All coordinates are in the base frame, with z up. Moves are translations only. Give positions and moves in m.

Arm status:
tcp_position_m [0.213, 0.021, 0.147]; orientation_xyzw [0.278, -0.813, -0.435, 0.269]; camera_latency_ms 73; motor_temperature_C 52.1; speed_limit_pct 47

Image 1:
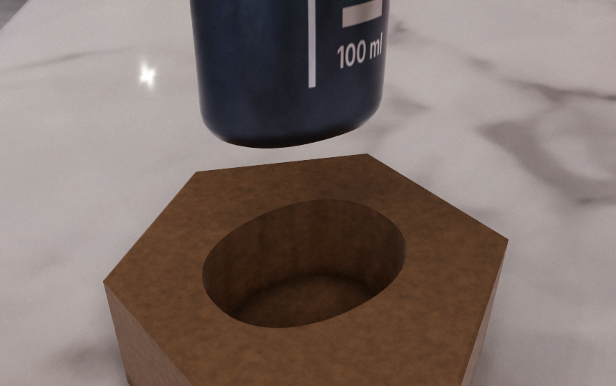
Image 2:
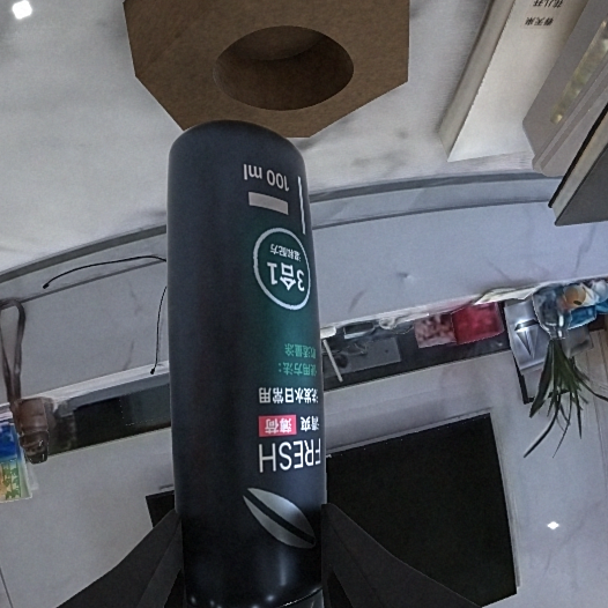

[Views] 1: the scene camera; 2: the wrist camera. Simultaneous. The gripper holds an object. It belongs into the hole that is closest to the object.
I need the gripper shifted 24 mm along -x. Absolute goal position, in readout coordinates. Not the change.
[0.189, 0.021, 0.147]

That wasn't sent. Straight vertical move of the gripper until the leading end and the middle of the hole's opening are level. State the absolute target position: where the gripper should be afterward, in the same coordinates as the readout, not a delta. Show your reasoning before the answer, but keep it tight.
Now at [0.213, 0.021, 0.147]
Move by [0.000, 0.000, -0.020]
x: 0.213 + 0.000 = 0.213
y: 0.021 + 0.000 = 0.021
z: 0.147 - 0.020 = 0.127
Final answer: [0.213, 0.021, 0.127]

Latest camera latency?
73 ms
